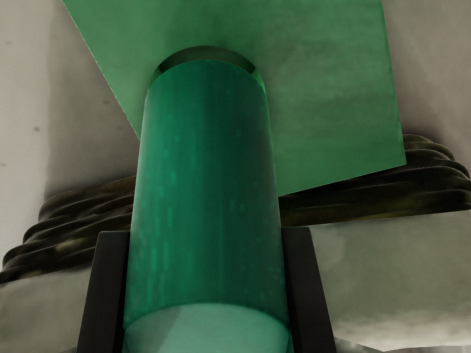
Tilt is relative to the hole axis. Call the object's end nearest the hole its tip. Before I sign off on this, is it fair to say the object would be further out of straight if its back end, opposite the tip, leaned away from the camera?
Yes
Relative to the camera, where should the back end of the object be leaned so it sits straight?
Toward the camera
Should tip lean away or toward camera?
away
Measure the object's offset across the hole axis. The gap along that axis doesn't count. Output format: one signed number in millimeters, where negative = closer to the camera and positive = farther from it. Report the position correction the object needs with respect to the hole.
4.6
